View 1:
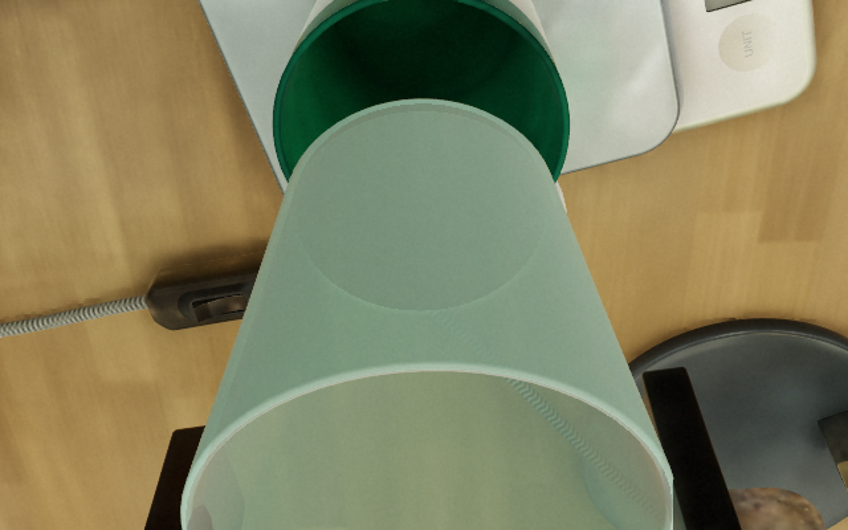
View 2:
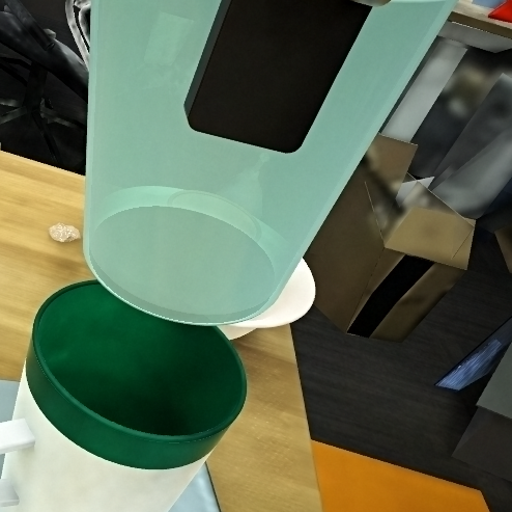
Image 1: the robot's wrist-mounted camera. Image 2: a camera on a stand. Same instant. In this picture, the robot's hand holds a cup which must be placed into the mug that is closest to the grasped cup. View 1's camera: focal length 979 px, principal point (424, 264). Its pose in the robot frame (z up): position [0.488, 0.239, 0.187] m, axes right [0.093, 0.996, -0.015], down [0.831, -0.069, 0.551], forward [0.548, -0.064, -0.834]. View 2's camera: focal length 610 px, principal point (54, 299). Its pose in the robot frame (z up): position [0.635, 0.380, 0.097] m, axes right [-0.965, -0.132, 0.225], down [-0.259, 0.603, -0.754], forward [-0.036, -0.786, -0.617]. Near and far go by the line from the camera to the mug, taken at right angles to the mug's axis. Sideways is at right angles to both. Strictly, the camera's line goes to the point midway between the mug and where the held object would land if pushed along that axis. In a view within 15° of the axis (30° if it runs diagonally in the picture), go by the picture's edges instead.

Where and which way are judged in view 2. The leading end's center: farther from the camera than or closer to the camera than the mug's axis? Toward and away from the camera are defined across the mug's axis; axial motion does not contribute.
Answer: closer
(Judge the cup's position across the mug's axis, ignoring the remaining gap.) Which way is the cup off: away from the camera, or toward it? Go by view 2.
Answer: toward
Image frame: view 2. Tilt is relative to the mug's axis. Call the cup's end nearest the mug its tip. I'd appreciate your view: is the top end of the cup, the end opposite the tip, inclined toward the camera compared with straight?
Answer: Yes
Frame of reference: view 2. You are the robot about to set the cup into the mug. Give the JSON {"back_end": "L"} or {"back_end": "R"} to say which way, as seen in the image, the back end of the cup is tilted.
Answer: {"back_end": "L"}
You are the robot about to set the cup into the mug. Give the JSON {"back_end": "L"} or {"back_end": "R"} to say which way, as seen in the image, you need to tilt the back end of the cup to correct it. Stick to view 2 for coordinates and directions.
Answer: {"back_end": "R"}
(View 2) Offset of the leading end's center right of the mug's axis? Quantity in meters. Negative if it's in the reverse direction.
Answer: +0.0002
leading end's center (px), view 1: (421, 211)
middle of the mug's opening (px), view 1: (420, 136)
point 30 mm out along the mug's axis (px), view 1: (418, 195)
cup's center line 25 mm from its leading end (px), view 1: (422, 288)
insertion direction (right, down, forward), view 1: [0.01, -0.55, 0.83]
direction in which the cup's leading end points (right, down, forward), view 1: [-0.02, -0.65, 0.76]
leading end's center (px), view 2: (180, 262)
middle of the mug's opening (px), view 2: (141, 348)
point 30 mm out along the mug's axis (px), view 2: (171, 279)
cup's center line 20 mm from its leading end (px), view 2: (197, 203)
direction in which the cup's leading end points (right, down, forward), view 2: [-0.10, 0.77, 0.63]
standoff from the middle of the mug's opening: 0.0373 m
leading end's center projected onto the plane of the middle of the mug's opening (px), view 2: (141, 350)
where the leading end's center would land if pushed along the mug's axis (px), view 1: (423, 136)
